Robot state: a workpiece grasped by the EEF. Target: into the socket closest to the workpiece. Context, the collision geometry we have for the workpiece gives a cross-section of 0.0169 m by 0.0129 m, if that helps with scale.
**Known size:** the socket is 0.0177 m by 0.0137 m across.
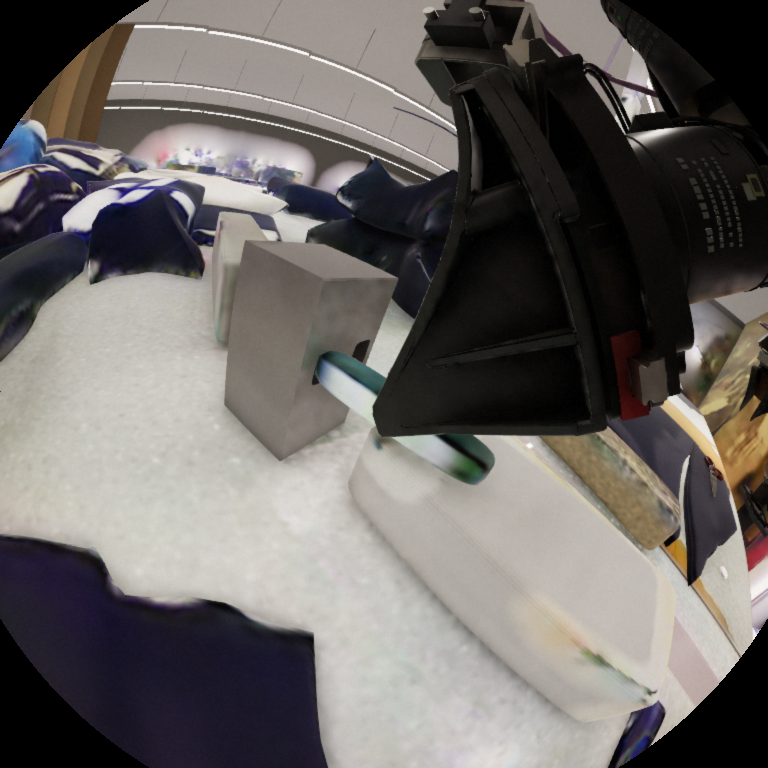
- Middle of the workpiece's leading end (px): (320, 361)
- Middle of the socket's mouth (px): (324, 367)
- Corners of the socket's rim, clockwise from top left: (318, 354), (338, 348), (329, 379), (310, 386)
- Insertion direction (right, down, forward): [-0.79, -0.53, 0.32]
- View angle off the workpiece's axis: 61°
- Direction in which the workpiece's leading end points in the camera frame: [-0.80, -0.53, 0.29]
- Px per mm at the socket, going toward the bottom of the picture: 2.1
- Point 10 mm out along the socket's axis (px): (339, 378)
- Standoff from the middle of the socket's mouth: 1 mm
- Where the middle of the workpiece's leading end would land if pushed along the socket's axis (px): (319, 359)
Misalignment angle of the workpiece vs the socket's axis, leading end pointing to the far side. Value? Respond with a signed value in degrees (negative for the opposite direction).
-2
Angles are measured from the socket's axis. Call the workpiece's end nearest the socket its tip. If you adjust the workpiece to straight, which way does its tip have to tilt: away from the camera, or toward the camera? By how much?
Away from the camera, 2 degrees
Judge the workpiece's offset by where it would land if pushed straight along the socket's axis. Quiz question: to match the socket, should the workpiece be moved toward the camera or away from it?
Away from it
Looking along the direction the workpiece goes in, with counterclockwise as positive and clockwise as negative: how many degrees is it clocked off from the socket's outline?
5°
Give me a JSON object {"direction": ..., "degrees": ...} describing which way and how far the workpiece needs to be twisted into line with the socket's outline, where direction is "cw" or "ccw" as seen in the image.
{"direction": "cw", "degrees": 5}
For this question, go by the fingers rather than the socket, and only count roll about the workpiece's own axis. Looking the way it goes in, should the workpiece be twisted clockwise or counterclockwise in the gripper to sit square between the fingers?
It should be twisted clockwise in the gripper.
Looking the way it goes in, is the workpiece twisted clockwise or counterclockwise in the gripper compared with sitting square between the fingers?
It's twisted counterclockwise in the gripper.
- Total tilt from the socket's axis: 2°
